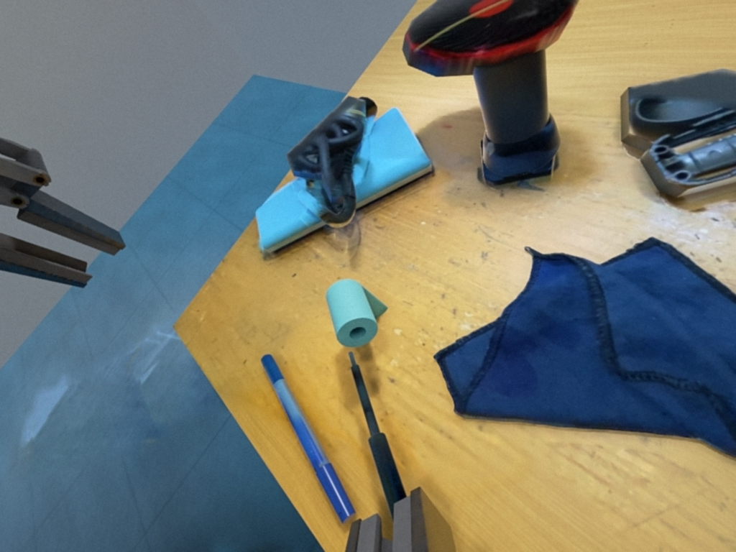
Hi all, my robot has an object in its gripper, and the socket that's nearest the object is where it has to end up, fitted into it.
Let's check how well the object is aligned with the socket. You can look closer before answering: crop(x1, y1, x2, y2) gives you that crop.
crop(300, 290, 400, 390)
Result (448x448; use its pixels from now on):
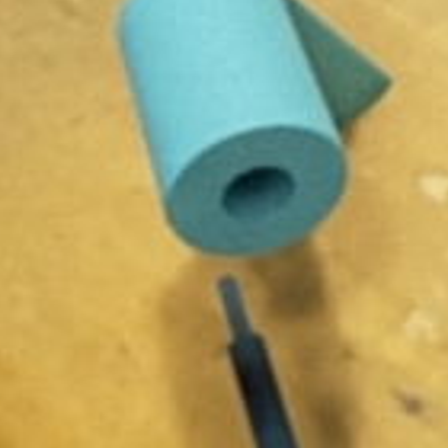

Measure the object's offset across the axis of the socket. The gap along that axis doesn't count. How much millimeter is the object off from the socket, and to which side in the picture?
7.1 mm to the left

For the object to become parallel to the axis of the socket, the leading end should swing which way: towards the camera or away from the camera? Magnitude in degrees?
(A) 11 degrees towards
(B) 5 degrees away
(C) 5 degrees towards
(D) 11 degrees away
B

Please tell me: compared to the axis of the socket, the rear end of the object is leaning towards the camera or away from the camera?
Away

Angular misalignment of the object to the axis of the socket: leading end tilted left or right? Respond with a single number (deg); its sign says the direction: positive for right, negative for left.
-1

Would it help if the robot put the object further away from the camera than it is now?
No
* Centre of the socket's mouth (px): (258, 193)
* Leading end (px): (225, 281)
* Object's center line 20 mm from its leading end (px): (272, 424)
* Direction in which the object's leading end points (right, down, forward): [-0.30, -0.66, 0.69]
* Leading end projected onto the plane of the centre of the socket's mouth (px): (218, 256)
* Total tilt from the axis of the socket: 5 degrees
